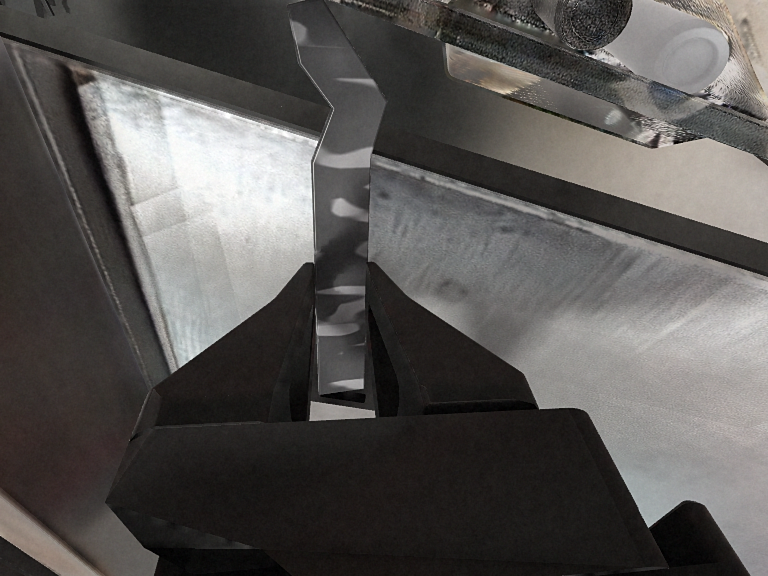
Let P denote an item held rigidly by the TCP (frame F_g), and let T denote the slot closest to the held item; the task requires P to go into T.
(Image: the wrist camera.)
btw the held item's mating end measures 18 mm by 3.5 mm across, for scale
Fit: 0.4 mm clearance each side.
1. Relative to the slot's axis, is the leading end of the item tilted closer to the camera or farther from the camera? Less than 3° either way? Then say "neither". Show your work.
Leading end at (341, 389)
50 mm back along its center line: (341, 282)
If it were straight, that would be at (343, 299)
The difference has a component of 18.9 px farther from the camera
At about 2.08 px/mm, that's 18.9 / 2.08 = 9.1 mm
Its rear end leans asin(9.1 / 50) = 10° that way, so its leading end points closer to the camera
Answer: closer
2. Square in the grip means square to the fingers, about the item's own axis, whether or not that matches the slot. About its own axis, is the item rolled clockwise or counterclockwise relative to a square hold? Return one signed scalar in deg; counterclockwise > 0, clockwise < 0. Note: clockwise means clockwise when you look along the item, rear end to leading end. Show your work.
Across its leading end, its midline runs from (318, 392) to (363, 386)
Square in the fingers, that would run from (318, 390) to (363, 388)
So it's rolled about 7° counterclockwise
Answer: +7
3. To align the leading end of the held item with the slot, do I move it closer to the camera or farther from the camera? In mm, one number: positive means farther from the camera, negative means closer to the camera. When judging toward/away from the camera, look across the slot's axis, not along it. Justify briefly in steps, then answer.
Leading end at (341, 389), slot at (342, 395)
Gap along the axis ≈ 1.5 mm
Pushed straight in, it lands at (341, 391)
Its miss has a component of 3.6 px farther from the camera
Scale that way ≈ 2.16 px/mm
Offset = 3.6 / 2.16 = 1.7 mm
Answer: -1.7
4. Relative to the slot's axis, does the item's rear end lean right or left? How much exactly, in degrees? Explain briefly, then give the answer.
Leading end at (341, 389)
50 mm back along its center line: (341, 282)
If it were straight, that would be at (343, 299)
The difference has a component of 3.0 px left
At about 3.08 px/mm, that's 3.0 / 3.08 = 1.0 mm
Its rear end leans asin(1.0 / 50) = 1° that way, so its leading end points right
Answer: 1° left
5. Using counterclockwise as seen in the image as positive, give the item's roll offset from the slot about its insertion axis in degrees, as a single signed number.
19
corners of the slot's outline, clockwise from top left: (320, 387), (366, 394), (364, 403), (317, 396)
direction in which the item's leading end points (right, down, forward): [-0.05, 0.85, 0.53]
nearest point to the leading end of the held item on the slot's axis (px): (342, 393)
